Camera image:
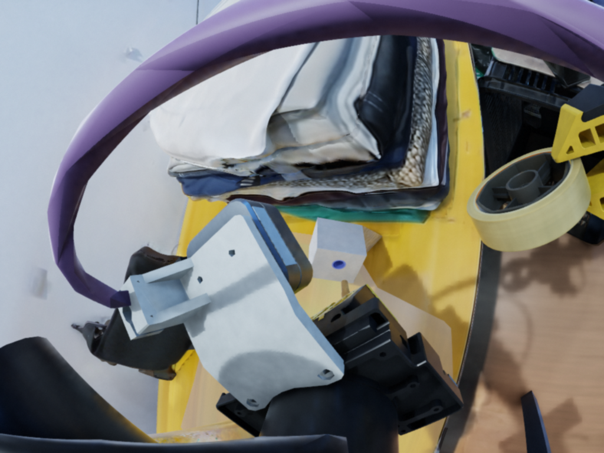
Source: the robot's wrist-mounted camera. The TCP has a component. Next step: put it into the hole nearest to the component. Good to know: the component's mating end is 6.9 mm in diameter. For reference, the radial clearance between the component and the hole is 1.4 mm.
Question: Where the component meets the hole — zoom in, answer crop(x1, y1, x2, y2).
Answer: crop(290, 220, 390, 320)
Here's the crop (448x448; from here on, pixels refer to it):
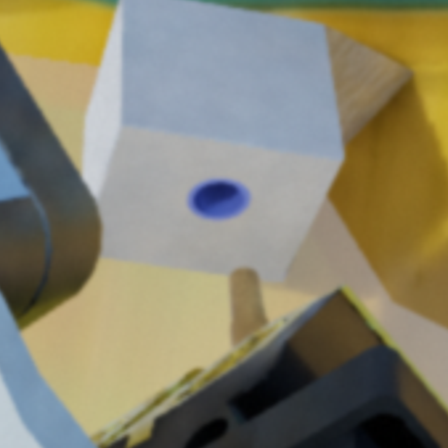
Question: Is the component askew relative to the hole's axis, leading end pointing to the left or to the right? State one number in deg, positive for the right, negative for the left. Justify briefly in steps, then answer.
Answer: Leading end at x=243, y=277
10 mm back along its center line: x=248, y=312
If it were straight, that would be at x=246, y=322
The difference has a component of 2.4 px to the right
At about 5.81 px/mm, that's 2.4 / 5.81 = 0.4 mm
Its rear end leans asin(0.4 / 10) = 2° that way, so its leading end points to the left
Answer: -2
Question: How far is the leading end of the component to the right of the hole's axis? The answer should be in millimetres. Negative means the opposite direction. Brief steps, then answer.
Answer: Leading end at x=243, y=277, hole at x=218, y=199
Gap along the axis ≈ 20.8 mm
Pushed straight in, it lands at x=238, y=190
Its miss has a component of 19.8 px to the right
Scale that way ≈ 5.28 px/mm
Offset = 19.8 / 5.28 = 3.8 mm
Answer: 3.8
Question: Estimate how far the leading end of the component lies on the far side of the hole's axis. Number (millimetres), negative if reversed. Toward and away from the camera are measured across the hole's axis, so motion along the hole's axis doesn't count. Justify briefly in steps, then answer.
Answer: Leading end at x=243, y=277, hole at x=218, y=199
Gap along the axis ≈ 20.8 mm
Pushed straight in, it lands at x=238, y=190
Its miss has a component of 7.7 px nearer to the camera
Scale that way ≈ 3.48 px/mm
Offset = 7.7 / 3.48 = 2.2 mm
Answer: -2.2
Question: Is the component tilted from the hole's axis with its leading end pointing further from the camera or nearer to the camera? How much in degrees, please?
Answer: further, 14 degrees
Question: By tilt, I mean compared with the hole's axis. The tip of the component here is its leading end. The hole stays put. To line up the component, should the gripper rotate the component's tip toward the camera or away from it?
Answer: Rotate the tip 14° toward the camera.
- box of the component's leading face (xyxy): [227, 264, 259, 289]
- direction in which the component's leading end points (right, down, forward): [0.04, -0.45, 0.89]
